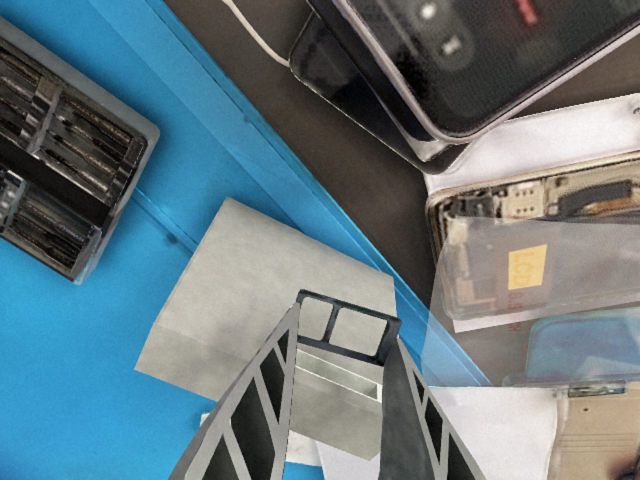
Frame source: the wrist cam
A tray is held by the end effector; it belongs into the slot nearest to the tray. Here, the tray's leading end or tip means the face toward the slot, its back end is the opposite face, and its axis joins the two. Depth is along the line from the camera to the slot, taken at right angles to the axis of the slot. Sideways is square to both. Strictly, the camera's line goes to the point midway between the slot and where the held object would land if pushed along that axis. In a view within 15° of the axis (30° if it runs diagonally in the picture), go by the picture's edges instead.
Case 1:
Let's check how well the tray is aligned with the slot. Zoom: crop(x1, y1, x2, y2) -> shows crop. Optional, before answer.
crop(150, 200, 430, 480)
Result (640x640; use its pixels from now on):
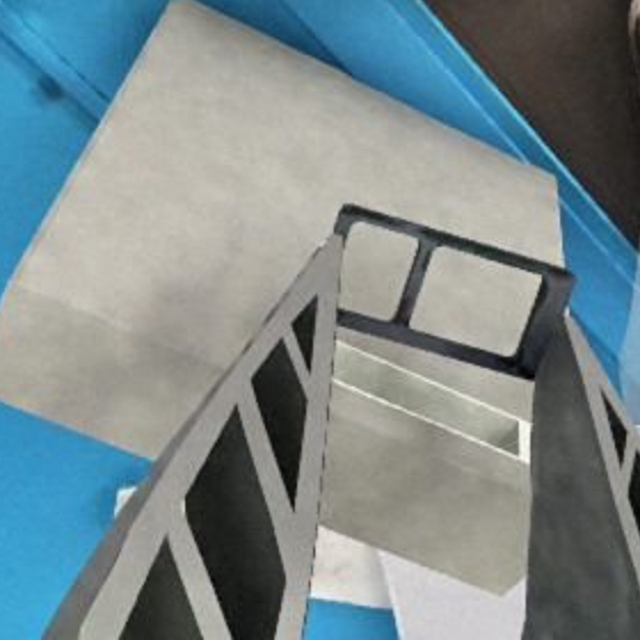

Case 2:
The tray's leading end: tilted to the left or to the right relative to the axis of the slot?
right

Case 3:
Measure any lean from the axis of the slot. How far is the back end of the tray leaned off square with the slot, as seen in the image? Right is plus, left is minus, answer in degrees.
-18.3°

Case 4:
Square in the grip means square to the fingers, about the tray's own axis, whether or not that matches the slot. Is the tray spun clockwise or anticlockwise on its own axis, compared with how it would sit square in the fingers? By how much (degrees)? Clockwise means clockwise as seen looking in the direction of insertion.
1.7° clockwise

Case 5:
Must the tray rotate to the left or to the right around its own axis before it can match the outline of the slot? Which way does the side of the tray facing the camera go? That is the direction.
left

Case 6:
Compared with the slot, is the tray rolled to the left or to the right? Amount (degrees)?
6.3° right

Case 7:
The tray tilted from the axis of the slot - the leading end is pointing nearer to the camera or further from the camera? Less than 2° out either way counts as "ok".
nearer

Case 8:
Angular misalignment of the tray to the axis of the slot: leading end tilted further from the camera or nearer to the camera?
nearer

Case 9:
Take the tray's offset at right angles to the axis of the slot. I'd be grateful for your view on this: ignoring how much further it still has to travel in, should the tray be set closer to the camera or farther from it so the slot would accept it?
farther

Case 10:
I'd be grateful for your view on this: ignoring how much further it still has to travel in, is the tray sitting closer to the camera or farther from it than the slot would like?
closer

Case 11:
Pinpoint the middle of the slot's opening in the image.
(409, 391)

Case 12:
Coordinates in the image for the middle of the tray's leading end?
(425, 351)

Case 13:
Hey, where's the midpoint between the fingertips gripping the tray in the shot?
(446, 284)

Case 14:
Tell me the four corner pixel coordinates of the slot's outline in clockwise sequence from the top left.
(297, 325), (518, 420), (520, 457), (289, 360)

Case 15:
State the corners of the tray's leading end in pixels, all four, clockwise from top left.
(305, 317), (534, 378), (538, 383), (306, 321)

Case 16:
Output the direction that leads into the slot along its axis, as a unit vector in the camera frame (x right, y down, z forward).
[-0.46, 0.73, 0.51]

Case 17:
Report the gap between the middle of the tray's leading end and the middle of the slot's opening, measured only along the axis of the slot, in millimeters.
18.1

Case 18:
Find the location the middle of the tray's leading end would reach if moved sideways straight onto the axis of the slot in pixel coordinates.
(475, 311)

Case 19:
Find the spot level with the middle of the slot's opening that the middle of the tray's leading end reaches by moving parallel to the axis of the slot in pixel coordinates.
(357, 434)

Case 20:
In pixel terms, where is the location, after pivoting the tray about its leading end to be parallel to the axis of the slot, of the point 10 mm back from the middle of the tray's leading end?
(466, 299)
